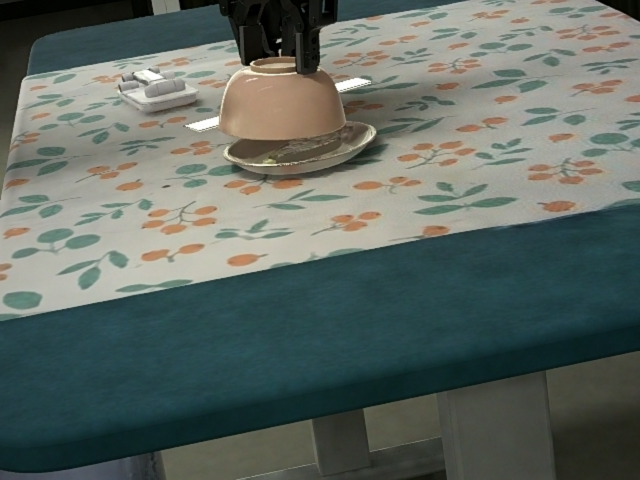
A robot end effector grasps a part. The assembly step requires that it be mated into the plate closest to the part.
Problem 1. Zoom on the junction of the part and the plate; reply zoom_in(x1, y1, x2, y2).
zoom_in(140, 0, 480, 340)
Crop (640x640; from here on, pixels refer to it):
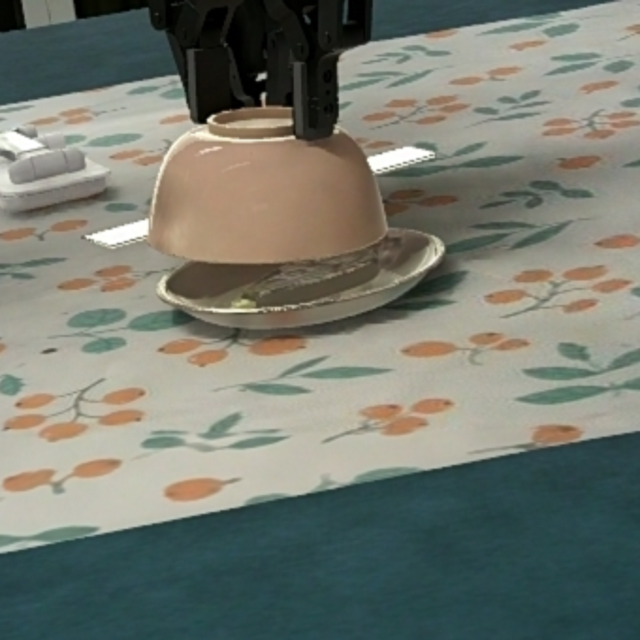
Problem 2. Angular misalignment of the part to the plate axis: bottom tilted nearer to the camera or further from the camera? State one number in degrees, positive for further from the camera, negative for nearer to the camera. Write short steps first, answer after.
If it were straight, the part would be seen about 76° from end-on
It's seen about 77° from end-on
Its top leans 77 - 76 = 1° further from the camera, so its bottom points nearer to the camera
Answer: -1
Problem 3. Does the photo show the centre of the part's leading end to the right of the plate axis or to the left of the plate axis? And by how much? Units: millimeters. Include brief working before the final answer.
Bottom at (267, 235), plate at (300, 266)
Gap along the axis ≈ 12.0 mm
Pushed straight in, it lands at (270, 258)
Its miss has a component of 28.2 px to the left
Scale that way ≈ 2.03 px/mm
Offset = 28.2 / 2.03 = 13.9 mm
Answer: 13.9 mm left
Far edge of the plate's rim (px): (294, 233)
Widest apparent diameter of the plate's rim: 274 px
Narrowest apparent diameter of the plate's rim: 70 px
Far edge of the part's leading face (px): (263, 208)
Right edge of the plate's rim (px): (436, 246)
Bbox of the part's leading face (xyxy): [146, 207, 387, 264]
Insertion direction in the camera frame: [0.14, 0.94, 0.32]
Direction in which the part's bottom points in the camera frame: [0.04, 0.95, 0.31]
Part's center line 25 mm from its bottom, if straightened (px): (259, 186)
